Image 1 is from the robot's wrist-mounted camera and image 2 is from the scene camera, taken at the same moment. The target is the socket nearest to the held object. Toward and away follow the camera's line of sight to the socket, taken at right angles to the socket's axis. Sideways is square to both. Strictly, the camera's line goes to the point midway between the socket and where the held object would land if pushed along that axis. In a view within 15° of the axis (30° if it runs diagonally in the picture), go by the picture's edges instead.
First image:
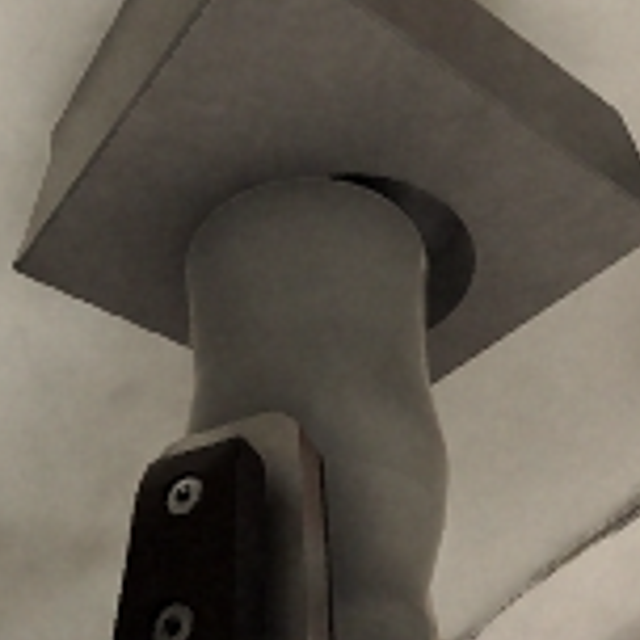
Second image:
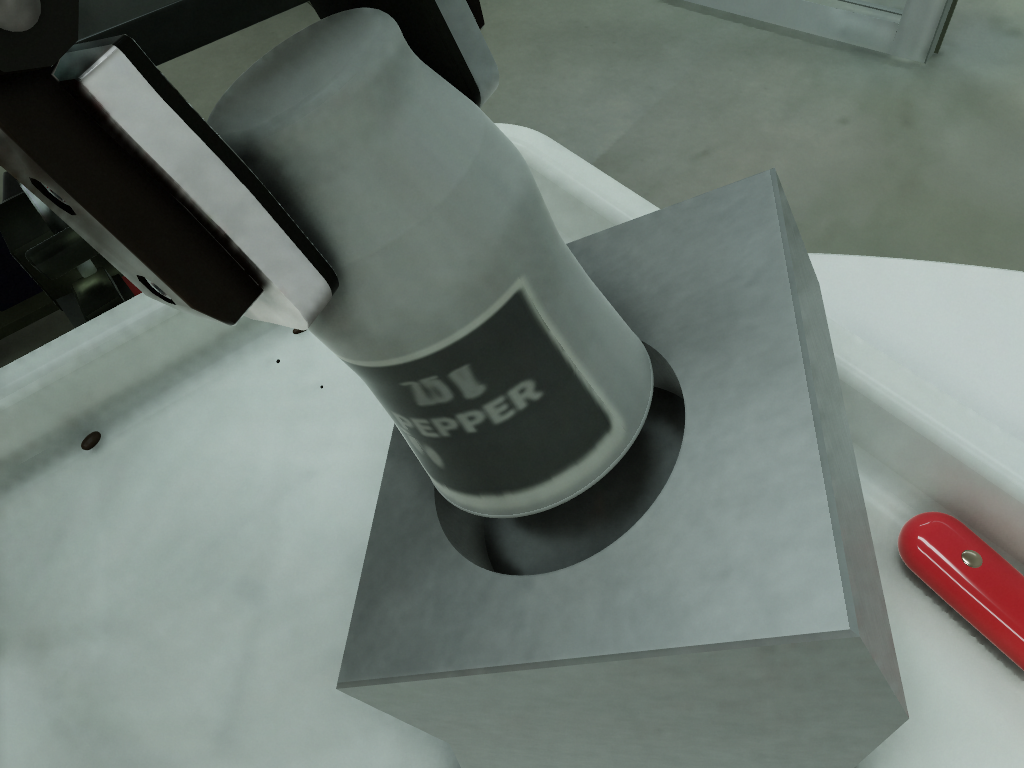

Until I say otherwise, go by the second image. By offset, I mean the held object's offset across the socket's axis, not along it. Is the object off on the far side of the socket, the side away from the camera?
Yes
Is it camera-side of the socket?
No.
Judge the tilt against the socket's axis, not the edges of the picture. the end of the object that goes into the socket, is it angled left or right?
left
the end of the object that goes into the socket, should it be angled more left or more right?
right
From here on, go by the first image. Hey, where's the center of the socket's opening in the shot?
(344, 273)
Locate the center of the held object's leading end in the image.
(305, 275)
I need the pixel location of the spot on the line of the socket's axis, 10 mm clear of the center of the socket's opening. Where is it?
(346, 313)
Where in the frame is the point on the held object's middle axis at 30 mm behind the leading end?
(310, 402)
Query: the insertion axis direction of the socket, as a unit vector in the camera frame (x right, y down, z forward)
[0.03, -0.72, 0.70]
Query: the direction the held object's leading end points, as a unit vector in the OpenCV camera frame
[0.01, -0.66, 0.75]
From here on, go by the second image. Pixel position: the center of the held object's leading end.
(533, 407)
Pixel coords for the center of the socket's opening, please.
(550, 442)
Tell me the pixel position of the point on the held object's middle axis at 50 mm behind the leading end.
(379, 195)
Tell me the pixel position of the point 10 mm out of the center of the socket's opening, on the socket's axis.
(522, 411)
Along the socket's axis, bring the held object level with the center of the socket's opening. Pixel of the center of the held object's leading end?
(539, 413)
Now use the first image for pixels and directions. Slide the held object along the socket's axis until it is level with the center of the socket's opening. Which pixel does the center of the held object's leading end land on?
(305, 266)
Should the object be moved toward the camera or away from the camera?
away from the camera
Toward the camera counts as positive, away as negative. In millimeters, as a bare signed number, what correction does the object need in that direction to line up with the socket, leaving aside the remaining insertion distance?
-2.3
